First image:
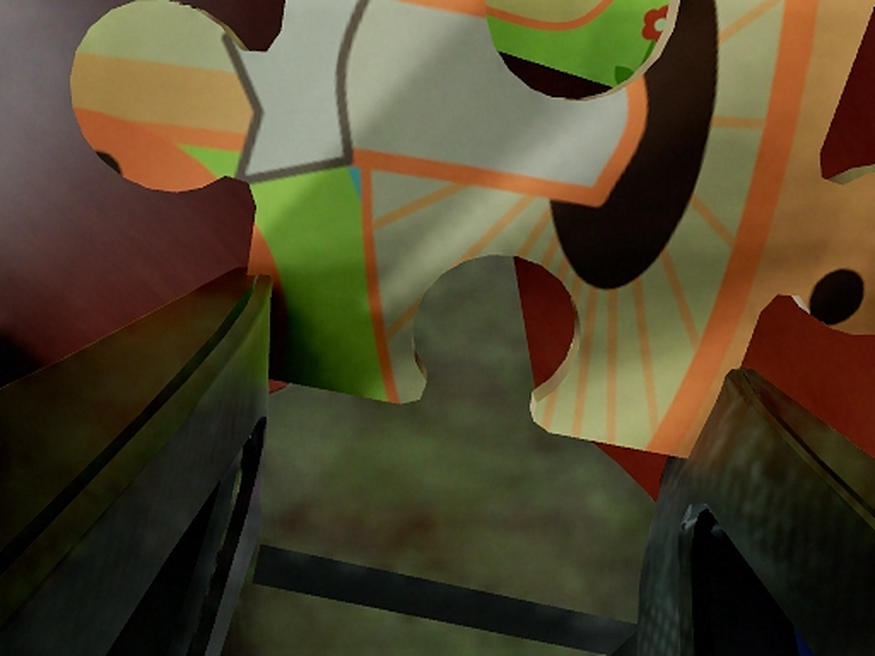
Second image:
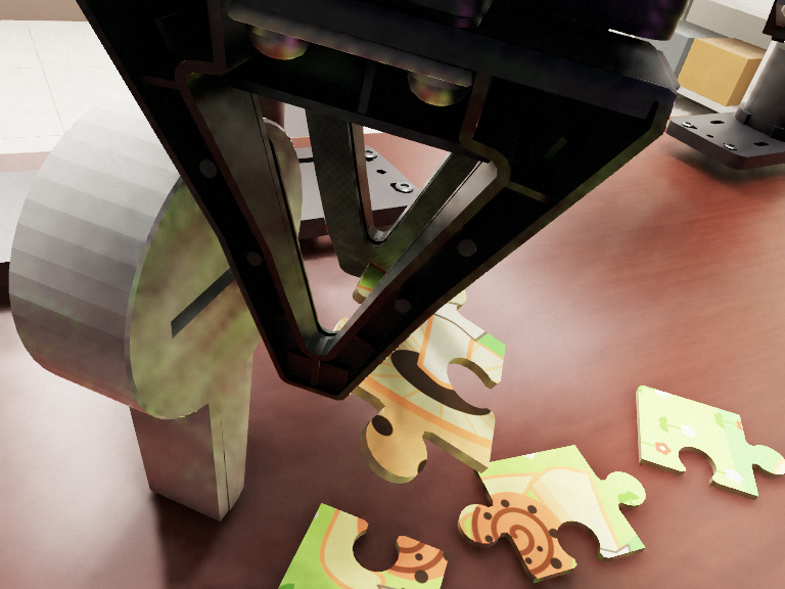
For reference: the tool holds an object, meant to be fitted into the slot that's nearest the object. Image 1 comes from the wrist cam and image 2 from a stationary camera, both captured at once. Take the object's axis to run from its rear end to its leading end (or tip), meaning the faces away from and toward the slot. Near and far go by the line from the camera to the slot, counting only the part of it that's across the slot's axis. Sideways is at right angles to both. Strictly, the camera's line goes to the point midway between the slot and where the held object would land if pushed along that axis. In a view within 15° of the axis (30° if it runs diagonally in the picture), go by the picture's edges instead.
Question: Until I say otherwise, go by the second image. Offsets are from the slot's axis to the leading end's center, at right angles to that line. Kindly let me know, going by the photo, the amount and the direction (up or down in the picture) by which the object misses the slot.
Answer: Up, 1.7 mm
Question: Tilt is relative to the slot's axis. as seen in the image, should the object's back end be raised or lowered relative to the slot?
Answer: it should be raised.
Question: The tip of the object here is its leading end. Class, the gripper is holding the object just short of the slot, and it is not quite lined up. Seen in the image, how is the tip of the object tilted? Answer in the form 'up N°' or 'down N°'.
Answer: up 13°
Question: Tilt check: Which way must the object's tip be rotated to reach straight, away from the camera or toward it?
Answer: The tip must be rotated 19° away from the camera.
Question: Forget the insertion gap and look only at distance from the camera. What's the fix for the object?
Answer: Move it toward the camera.
